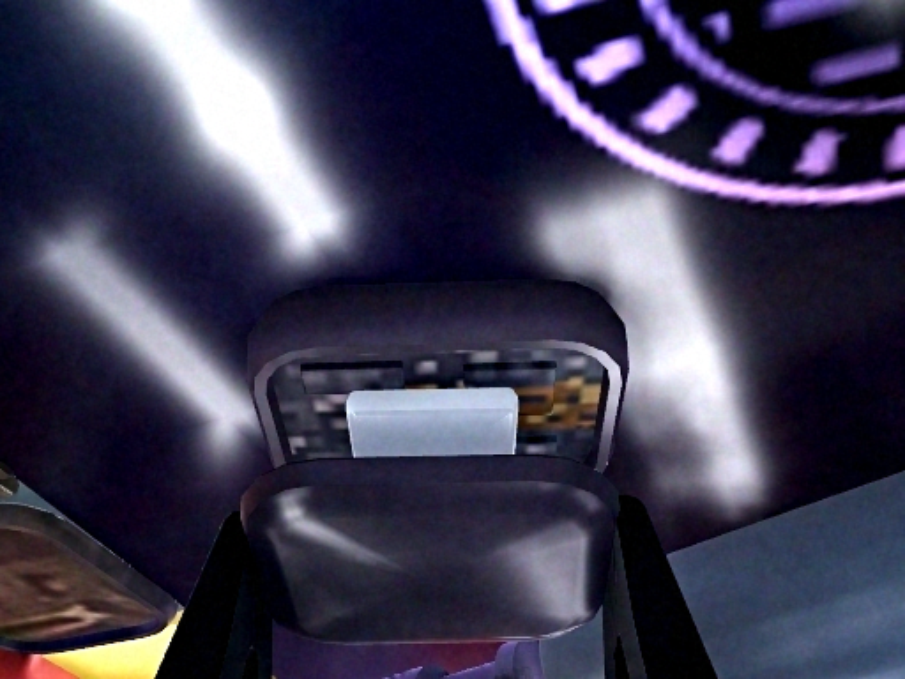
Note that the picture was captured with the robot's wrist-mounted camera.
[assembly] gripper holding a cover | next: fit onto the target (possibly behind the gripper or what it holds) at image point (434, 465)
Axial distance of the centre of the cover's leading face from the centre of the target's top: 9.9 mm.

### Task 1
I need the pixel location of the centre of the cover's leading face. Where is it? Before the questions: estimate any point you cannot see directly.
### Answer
[432, 547]
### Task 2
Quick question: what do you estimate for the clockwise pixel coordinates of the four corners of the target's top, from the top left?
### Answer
[343, 411], [520, 407], [512, 511], [359, 514]
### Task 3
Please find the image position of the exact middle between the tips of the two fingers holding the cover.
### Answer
[432, 518]
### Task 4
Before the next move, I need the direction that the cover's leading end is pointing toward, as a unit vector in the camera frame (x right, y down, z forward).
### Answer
[-0.01, -0.71, 0.71]
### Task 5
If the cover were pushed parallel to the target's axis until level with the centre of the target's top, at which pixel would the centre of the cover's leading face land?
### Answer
[431, 474]
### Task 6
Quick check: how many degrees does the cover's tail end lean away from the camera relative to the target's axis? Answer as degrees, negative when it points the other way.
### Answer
-6
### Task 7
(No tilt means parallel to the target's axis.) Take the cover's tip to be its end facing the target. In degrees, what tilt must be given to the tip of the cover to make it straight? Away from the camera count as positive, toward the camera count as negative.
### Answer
-6°
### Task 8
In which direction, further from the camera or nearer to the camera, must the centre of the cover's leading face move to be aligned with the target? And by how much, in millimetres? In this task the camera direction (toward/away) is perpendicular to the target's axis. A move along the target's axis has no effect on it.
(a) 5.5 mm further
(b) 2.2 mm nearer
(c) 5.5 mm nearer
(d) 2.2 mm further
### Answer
b
